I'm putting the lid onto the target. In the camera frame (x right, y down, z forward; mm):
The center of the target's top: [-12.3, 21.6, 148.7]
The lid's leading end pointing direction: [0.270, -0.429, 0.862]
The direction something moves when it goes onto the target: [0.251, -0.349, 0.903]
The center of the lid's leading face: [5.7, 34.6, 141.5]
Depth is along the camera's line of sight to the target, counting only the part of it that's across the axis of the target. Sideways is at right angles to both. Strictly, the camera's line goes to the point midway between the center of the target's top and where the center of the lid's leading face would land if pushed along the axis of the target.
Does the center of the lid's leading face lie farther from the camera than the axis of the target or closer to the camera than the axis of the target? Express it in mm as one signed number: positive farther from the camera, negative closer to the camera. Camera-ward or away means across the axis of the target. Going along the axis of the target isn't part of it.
1

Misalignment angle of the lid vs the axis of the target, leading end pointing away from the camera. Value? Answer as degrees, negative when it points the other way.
-5.2

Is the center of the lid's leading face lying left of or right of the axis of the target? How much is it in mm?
22 mm right
